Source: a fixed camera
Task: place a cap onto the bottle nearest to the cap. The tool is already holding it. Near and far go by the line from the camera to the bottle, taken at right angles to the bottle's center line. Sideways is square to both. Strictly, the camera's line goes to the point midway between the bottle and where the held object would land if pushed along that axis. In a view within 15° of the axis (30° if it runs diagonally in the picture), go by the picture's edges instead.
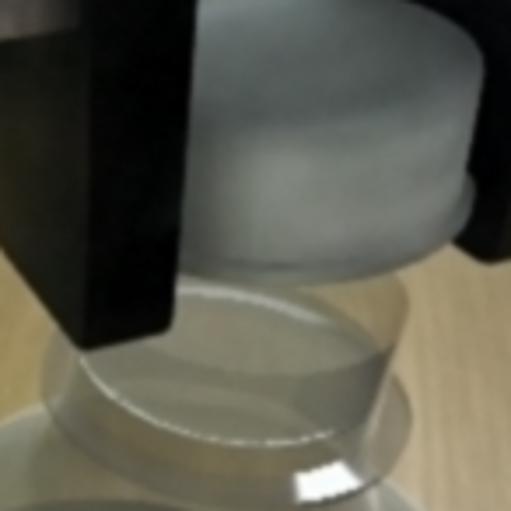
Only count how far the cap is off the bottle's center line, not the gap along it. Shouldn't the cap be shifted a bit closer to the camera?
Yes
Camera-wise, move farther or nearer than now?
Nearer
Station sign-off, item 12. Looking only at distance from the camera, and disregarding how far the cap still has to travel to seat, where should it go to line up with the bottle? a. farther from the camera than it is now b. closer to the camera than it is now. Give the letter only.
b
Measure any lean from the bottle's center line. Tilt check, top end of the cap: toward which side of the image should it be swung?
Right
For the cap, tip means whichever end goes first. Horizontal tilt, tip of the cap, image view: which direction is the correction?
Left
